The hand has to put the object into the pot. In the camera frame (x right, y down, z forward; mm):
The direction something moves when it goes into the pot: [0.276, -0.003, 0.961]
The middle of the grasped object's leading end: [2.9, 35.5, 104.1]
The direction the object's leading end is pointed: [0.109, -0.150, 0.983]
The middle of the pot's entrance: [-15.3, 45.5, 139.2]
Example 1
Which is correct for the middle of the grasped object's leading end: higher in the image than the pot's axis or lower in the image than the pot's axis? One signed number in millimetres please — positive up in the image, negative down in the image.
10.1

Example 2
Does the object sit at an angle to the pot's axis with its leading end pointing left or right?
left

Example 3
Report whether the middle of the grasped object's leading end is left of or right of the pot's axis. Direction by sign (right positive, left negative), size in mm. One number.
27.2

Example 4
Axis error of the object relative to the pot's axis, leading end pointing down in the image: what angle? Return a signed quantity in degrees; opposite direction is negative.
-8
